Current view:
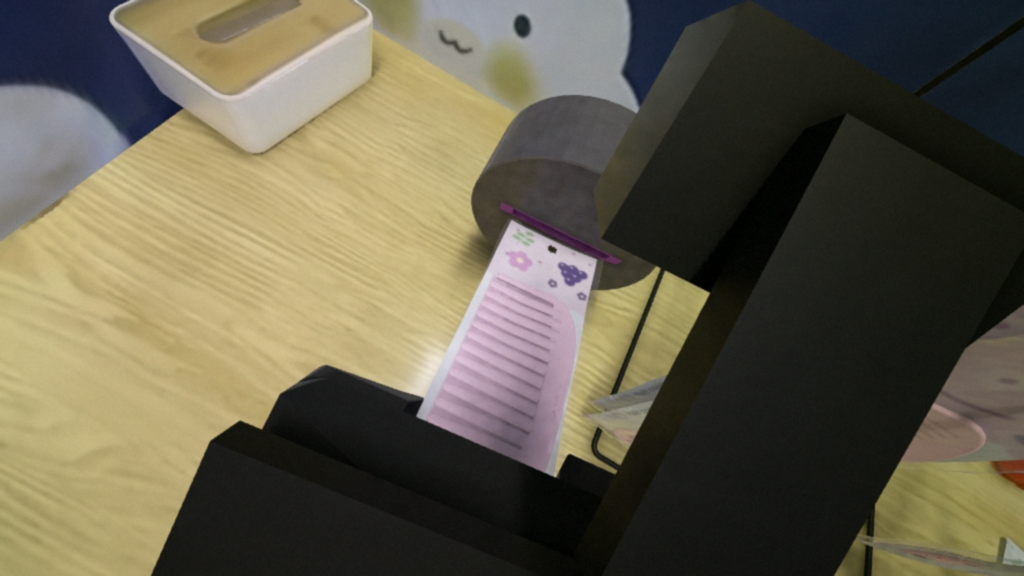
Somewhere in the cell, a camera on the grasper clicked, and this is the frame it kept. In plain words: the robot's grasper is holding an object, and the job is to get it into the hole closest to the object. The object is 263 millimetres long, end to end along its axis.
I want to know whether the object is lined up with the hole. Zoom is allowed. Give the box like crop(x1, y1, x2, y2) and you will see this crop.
crop(350, 180, 700, 530)
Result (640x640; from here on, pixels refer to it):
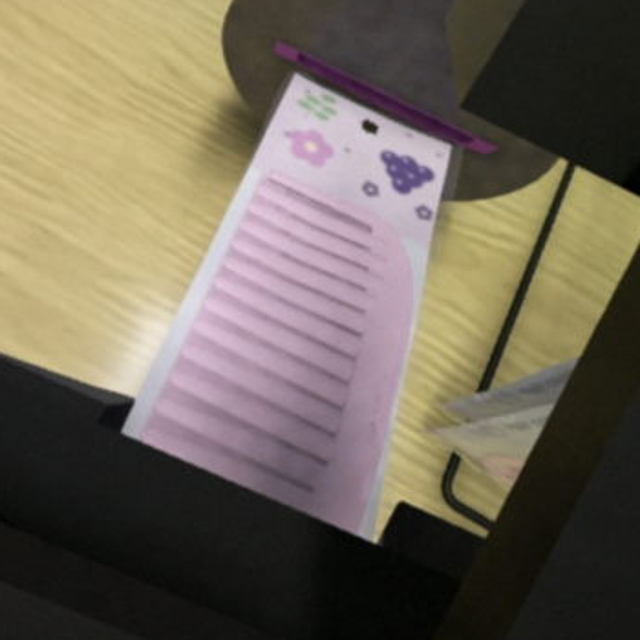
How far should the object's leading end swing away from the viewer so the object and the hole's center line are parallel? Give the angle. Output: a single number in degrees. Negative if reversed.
-18.7
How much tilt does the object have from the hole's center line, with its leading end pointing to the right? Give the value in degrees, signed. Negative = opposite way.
-3.4
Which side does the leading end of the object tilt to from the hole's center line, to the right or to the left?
Left
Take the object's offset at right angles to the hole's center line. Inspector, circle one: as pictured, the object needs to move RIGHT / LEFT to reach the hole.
Right
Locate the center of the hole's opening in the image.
[384, 101]
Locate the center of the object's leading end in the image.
[376, 107]
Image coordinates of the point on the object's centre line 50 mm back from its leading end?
[346, 205]
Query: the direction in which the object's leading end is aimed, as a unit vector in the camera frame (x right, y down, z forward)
[0.25, -0.66, 0.71]
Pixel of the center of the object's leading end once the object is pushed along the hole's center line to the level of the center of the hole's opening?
[379, 99]
